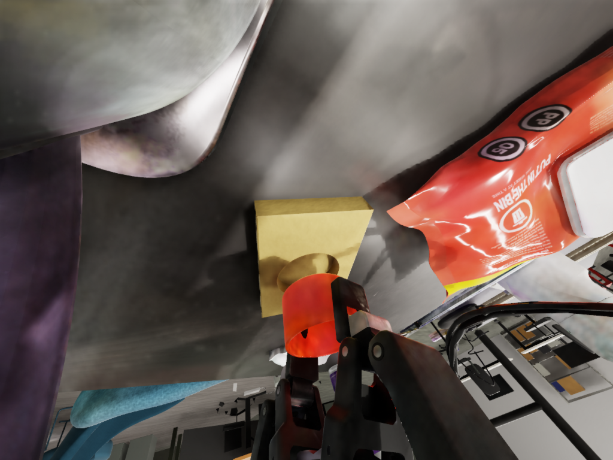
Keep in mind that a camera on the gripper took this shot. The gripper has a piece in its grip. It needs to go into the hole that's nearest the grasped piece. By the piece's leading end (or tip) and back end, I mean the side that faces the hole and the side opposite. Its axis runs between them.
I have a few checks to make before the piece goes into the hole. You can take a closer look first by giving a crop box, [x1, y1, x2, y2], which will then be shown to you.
[250, 250, 380, 380]
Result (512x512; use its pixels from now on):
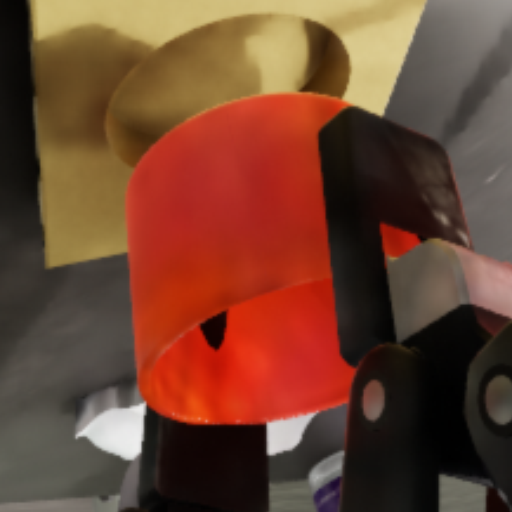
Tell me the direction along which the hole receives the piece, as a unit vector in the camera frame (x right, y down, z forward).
[-0.26, -0.62, 0.74]
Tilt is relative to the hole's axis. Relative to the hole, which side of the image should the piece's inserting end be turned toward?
Left
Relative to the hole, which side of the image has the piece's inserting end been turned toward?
Right
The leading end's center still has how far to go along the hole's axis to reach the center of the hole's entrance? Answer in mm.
16.2 mm
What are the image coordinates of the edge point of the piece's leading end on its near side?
(230, 94)
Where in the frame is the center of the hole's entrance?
(231, 103)
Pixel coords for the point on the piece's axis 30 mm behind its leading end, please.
(297, 330)
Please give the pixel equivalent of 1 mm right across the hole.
4.8
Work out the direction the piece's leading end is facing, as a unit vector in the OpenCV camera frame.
[-0.19, -0.62, 0.76]
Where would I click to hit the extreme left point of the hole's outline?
(111, 147)
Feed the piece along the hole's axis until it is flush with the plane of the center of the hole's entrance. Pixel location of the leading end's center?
(233, 103)
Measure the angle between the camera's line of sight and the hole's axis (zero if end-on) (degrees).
55°
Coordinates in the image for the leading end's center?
(256, 170)
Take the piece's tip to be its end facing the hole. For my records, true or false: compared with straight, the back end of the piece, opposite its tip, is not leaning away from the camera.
True
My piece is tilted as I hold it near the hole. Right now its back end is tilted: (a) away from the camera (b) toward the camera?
b
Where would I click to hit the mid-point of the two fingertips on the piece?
(288, 203)
